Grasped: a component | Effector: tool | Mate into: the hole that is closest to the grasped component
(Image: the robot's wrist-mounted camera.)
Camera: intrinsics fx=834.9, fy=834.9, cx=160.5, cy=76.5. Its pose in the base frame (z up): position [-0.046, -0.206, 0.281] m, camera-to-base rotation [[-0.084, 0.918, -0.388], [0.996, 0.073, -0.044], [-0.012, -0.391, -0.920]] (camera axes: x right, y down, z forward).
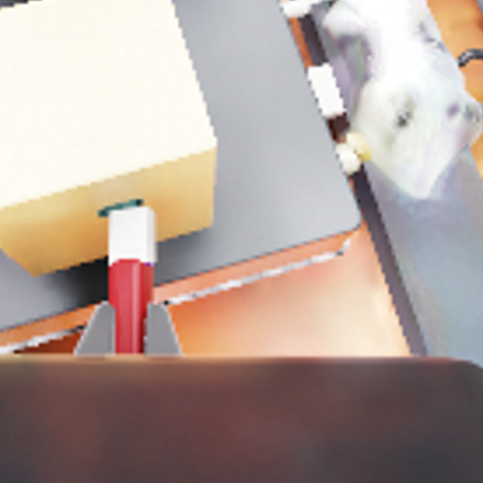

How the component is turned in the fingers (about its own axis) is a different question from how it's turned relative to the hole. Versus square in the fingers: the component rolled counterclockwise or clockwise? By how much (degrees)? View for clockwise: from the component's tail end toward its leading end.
Can't tell exactly from this view: somewhere between 7° counterclockwise and 46° counterclockwise. A closer look or another angle would help.
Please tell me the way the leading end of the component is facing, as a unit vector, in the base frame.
[-1.00, -0.08, 0.00]
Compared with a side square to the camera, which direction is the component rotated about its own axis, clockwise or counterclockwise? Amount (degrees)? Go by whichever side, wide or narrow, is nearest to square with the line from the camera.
Hard to tell from this view: probably between 2° counterclockwise and 42° counterclockwise. I'd look again from closer, or from another side.
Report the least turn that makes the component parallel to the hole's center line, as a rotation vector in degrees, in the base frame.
[0, 0, 16]
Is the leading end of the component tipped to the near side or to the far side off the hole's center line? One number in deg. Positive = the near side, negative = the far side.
-1
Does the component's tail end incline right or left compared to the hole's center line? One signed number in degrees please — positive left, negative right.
16
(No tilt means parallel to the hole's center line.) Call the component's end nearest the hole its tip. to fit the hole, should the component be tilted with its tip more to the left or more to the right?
left
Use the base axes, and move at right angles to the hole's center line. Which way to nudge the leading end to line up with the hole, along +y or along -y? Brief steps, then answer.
Move right ≈ -2.1 mm, along [-0.35, 0.94, 0.02]
Move to the far side ≈ 8.1 mm, along [-0.01, 0.01, -1.00]
y: -2.1 × 0.94 + 8.1 × 0.01 = -1.9 mm
So: -y
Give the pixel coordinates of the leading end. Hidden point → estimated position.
(132, 210)
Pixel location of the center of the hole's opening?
(120, 208)
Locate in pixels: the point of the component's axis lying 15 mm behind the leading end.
(131, 289)
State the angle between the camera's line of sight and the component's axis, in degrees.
76°
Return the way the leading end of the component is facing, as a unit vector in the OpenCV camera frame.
[0.00, -0.92, 0.39]
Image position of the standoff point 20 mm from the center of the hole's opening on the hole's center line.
(146, 305)
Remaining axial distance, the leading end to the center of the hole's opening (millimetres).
3.2 mm
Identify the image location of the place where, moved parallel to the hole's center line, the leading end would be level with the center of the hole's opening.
(128, 195)
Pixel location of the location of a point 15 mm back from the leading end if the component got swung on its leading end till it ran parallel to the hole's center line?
(153, 286)
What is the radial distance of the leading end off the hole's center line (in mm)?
8.4 mm
